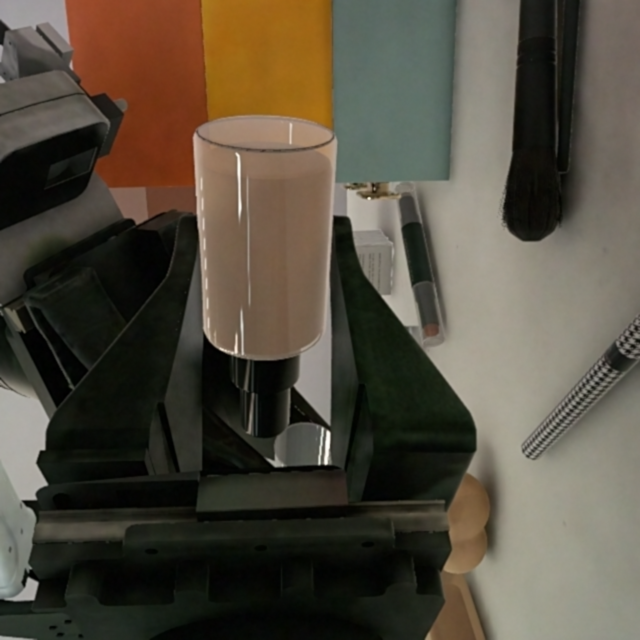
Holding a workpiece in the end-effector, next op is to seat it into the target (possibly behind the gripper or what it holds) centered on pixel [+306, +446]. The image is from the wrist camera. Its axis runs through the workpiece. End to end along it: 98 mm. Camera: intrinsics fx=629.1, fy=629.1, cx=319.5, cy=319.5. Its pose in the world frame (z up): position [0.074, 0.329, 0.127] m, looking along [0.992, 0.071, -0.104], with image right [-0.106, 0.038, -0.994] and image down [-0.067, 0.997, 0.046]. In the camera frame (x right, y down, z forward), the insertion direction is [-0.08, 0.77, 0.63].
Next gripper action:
Swing the workpiece's tail end 9.3 degrees toward the viewer, pivoting on its leading end. Move the workpiece 15 mm to the right and 2 mm away from the viewer. Then slide it straight in.
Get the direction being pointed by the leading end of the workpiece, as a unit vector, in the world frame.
[0.44, 0.90, 0.03]
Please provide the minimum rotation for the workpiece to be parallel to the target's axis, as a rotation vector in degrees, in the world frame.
[1, 0, -9]
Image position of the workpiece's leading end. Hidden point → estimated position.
(264, 424)
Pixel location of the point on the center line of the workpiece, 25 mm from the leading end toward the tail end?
(265, 362)
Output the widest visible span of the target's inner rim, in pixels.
61
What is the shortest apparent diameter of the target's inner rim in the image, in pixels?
47
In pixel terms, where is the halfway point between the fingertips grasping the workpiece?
(267, 254)
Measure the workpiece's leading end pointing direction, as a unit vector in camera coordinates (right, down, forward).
[-0.05, 0.86, 0.50]
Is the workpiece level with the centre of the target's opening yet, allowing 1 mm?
no
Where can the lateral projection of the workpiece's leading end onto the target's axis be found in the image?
(308, 423)
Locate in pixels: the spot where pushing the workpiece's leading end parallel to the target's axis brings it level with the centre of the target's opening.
(263, 448)
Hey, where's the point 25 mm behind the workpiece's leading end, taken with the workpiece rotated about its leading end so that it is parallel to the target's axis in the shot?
(266, 371)
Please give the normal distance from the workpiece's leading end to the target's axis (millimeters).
15
